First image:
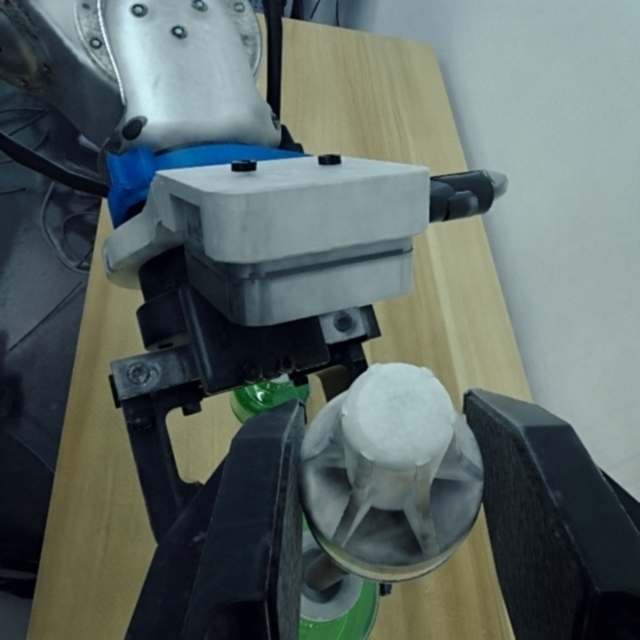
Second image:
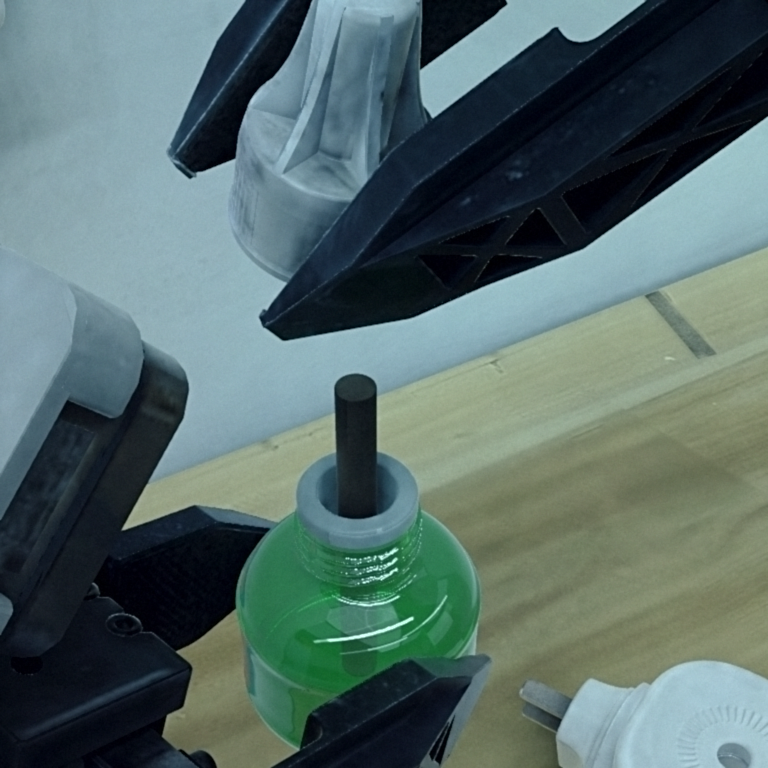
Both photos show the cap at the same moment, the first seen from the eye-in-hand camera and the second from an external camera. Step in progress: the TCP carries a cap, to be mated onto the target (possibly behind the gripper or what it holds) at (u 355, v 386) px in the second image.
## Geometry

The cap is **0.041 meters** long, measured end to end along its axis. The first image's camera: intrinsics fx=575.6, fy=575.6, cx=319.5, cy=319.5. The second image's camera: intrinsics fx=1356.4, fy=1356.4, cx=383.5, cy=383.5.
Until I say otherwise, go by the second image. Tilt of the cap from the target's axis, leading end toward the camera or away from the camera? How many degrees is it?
13 degrees away
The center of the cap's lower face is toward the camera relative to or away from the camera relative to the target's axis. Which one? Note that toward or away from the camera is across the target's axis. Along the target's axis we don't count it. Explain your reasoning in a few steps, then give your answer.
The second image: leading end at (326, 218), target at (355, 386)
The first image: leading end at (385, 491), target at (345, 556)
Let g be the gap along the axis, d the offset away from the second image's camera, and s the offset to the right in the second image
s ≈ -3.6 mm
In the second image it looks 23.9 mm out along the axis: 0.76 g + 0.65 d + 0.01 s = 23.9
In the first image it looks -4.7 mm across the axis (down is positive): 0.84 d + 0.55 s = -4.7
Solving: g = 34.3 mm, d = -3.2 mm
Final answer: Toward
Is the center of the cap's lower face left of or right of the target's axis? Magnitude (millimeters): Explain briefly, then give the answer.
Leading end at (326, 218), target at (355, 386)
Gap along the axis ≈ 34.3 mm
Pushed straight on, it lands at (333, 400)
Its miss has a component of 22.4 px left
Scale that way ≈ 6.27 px/mm
Offset = 22.4 / 6.27 = 3.6 mm
Final answer: 3.6 mm left
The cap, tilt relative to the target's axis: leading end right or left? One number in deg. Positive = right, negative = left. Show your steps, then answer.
Leading end at (326, 218)
30 mm back along its center line: (359, 53)
If it were straight, that would be at (318, 21)
The difference has a component of 39.4 px right
At about 7.93 px/mm, that's 39.4 / 7.93 = 5.0 mm
Its back end leans asin(5.0 / 30) = 10° that way, so its leading end points left
Final answer: -10
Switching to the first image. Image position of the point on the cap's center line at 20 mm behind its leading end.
(390, 461)
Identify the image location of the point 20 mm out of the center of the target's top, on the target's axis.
(372, 537)
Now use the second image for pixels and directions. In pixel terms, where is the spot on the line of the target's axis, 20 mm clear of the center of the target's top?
(352, 285)
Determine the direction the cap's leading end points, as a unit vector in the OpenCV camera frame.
[-0.17, 0.59, 0.79]
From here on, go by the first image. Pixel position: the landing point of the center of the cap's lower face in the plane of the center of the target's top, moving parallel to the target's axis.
(337, 533)
